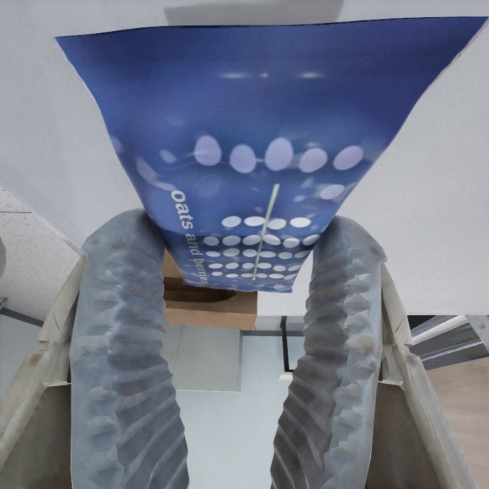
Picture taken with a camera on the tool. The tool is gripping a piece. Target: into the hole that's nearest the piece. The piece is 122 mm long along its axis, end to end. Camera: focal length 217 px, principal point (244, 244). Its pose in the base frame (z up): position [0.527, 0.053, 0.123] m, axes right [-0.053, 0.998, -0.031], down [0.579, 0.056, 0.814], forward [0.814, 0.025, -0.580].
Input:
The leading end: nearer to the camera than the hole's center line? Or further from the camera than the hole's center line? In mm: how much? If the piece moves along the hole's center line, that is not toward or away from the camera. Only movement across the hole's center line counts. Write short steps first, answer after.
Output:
Leading end at (237, 289), hole at (183, 289)
Gap along the axis ≈ 3.7 mm
Pushed straight in, it lands at (237, 291)
Its miss has a component of 13.8 px nearer to the camera
Scale that way ≈ 1.47 px/mm
Offset = 13.8 / 1.47 = 9.4 mm
=> nearer, 9.4 mm

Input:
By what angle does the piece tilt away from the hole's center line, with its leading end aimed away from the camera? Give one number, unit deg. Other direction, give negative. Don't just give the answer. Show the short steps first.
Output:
If it were straight, the piece would be seen about 24° from end-on
It's seen about 19° from end-on
Its rear end leans 24 - 19 = 5° nearer to the camera, so its leading end points further from the camera
=> 5

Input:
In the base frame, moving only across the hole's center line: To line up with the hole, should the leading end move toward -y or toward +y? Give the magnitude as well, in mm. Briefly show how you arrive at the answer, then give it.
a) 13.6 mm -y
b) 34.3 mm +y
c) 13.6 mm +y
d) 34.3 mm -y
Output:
Move to the right ≈ -33.0 mm, along [0.00, 0.96, -0.28]
Move further from the camera ≈ 9.4 mm, along [0.00, -0.28, -0.96]
y: -33.0 × 0.96 + 9.4 × -0.28 = -34.3 mm
=> d

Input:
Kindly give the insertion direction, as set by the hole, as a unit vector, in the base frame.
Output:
[1.00, 0.00, 0.00]

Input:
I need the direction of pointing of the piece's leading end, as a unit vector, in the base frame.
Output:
[1.00, 0.01, -0.08]

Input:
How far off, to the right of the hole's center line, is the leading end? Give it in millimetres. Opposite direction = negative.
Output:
33.0

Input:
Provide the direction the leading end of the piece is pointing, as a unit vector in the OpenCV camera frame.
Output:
[-0.04, 0.51, 0.86]

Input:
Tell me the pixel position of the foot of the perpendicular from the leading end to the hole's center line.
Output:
(182, 286)
